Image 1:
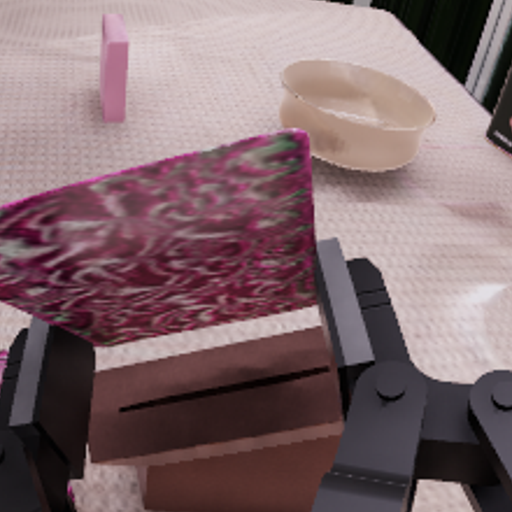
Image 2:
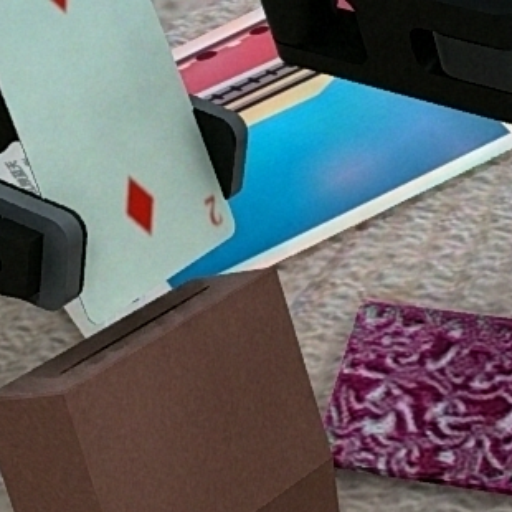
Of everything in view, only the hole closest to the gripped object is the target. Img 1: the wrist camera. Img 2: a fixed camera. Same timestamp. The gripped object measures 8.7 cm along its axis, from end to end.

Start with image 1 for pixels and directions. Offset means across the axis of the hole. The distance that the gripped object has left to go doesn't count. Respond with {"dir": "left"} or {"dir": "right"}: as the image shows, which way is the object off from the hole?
{"dir": "left"}

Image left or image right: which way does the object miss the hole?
Image left

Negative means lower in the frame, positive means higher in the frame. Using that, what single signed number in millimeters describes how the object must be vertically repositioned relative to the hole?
-15 mm

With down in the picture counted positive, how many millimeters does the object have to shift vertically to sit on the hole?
15 mm

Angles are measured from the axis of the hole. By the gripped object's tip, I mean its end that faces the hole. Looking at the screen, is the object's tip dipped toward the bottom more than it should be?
No

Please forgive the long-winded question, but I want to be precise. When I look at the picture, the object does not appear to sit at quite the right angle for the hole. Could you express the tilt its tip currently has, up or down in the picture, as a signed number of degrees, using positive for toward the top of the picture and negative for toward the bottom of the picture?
+2.2°

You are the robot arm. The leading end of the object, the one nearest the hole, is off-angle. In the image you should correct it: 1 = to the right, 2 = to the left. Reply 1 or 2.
1

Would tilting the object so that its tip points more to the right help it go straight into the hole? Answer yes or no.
yes
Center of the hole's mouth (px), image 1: (220, 390)
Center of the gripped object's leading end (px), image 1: (207, 327)
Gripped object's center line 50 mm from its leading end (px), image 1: (154, 270)
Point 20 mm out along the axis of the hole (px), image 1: (201, 379)
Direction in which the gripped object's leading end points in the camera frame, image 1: [0.18, 0.16, 0.97]
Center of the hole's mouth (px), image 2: (136, 329)
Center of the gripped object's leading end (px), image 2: (167, 278)
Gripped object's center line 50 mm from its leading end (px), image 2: (85, 67)
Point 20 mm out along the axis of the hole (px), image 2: (110, 245)
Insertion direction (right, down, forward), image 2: [0.29, 0.93, 0.23]
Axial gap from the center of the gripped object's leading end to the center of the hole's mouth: 11 mm
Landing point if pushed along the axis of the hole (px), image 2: (182, 325)
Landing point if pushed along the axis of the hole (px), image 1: (217, 336)
